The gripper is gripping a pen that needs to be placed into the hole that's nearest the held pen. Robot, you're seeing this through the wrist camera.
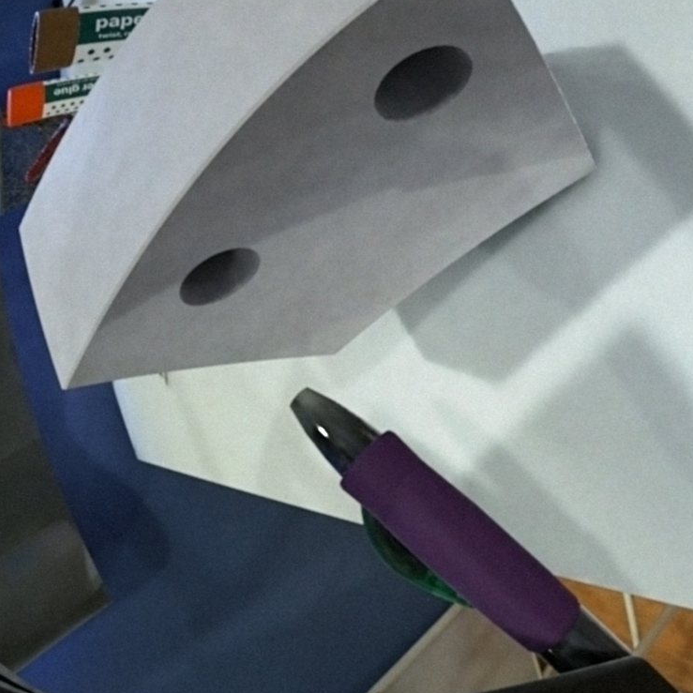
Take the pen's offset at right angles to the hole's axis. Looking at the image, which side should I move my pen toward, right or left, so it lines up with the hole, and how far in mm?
Left, 2.6 mm
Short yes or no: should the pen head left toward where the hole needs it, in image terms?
Yes
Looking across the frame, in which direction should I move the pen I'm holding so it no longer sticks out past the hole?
To the left.
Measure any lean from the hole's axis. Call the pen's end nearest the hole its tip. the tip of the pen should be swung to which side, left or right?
right
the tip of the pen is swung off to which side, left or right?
left
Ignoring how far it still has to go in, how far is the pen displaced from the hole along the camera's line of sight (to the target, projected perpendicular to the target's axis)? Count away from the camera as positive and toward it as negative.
-5.3 mm
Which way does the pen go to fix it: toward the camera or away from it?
Away from the camera, 5.3 mm.
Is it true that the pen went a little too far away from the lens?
No
